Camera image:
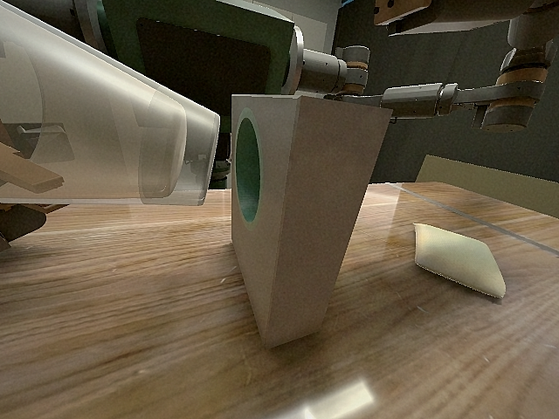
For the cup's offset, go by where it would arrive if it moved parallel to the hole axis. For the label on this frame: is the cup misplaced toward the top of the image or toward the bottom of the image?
Top
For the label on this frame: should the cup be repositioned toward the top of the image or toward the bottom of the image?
Bottom
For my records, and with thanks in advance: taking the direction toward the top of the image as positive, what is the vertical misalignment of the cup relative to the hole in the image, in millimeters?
+7 mm
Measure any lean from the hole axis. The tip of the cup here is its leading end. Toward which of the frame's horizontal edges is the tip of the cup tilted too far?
Toward the bottom edge
